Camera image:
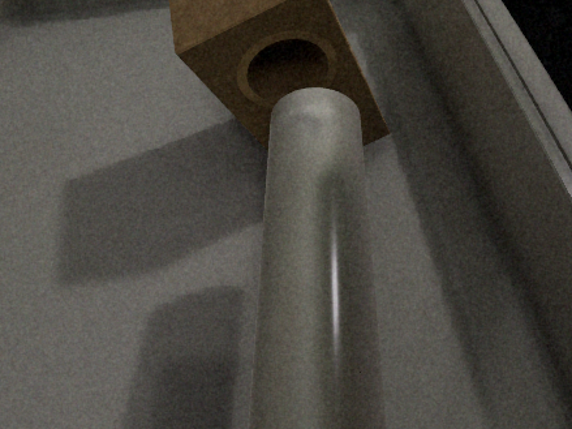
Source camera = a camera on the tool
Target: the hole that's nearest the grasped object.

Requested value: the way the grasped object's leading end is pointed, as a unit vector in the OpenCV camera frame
[-0.05, -0.78, 0.62]
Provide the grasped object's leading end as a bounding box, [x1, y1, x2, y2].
[271, 86, 360, 147]
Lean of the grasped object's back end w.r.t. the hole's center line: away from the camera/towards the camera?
towards
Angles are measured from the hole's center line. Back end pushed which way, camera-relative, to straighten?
Away from the camera.
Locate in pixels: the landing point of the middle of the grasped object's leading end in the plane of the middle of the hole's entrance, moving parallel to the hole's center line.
(297, 66)
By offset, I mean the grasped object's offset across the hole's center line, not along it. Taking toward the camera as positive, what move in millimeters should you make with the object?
-1.5 mm
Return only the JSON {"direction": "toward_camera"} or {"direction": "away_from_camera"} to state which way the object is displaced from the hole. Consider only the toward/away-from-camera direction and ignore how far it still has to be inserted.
{"direction": "toward_camera"}
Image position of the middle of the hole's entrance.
(288, 72)
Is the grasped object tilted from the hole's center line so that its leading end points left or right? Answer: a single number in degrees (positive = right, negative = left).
13
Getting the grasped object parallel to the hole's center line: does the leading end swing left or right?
left
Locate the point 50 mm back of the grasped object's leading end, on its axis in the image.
(316, 278)
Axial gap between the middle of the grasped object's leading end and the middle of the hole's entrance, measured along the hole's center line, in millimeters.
23.6 mm
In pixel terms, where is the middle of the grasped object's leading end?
(315, 119)
